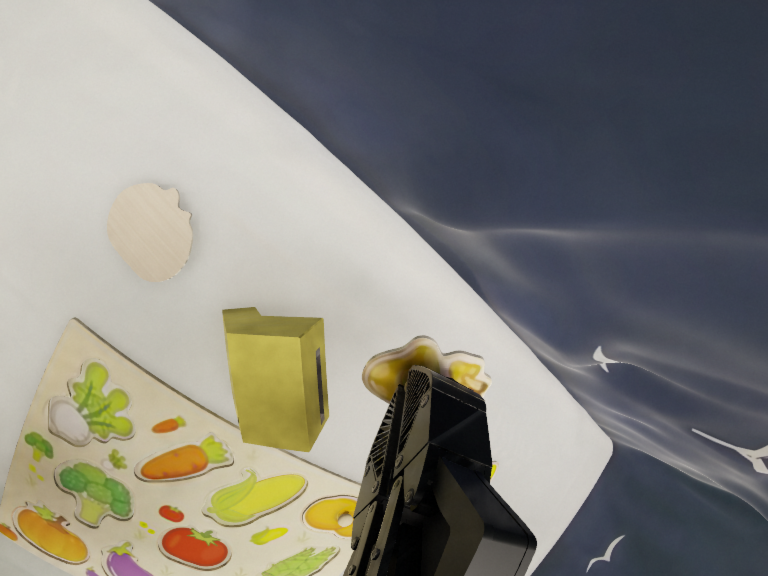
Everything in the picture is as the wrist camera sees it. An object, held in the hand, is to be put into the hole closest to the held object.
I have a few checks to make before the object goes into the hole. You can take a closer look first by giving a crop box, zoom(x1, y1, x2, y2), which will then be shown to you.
zoom(260, 280, 540, 560)
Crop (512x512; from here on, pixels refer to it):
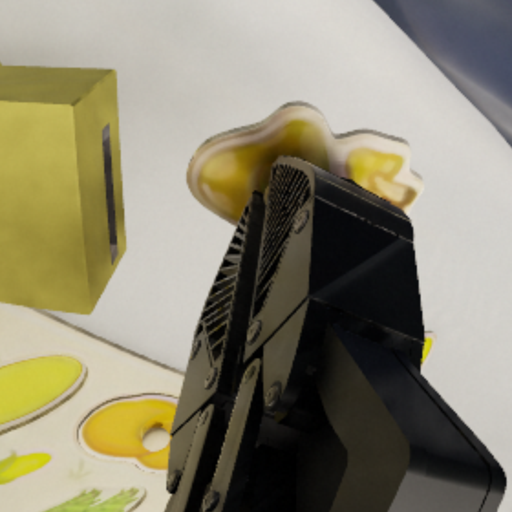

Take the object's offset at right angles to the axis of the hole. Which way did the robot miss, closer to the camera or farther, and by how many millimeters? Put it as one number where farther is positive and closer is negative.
+8.7 mm

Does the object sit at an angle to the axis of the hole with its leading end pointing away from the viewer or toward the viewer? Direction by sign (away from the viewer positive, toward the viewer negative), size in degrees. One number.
2

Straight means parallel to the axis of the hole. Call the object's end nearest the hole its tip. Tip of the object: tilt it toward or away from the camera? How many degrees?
Toward, 2°

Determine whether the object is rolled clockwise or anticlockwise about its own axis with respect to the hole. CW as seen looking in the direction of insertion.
Anticlockwise

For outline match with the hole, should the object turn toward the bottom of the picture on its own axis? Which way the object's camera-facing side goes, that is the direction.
No

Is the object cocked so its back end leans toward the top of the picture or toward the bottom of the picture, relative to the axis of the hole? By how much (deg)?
0°
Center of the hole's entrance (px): (110, 195)
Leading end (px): (186, 176)
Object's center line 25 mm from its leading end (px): (273, 180)
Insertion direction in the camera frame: [-0.99, -0.01, 0.12]
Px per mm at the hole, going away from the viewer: 1.0
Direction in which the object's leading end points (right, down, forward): [-0.99, 0.00, 0.16]
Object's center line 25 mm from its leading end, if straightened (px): (273, 179)
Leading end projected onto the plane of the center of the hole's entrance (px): (119, 173)
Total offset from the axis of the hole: 11.0 mm
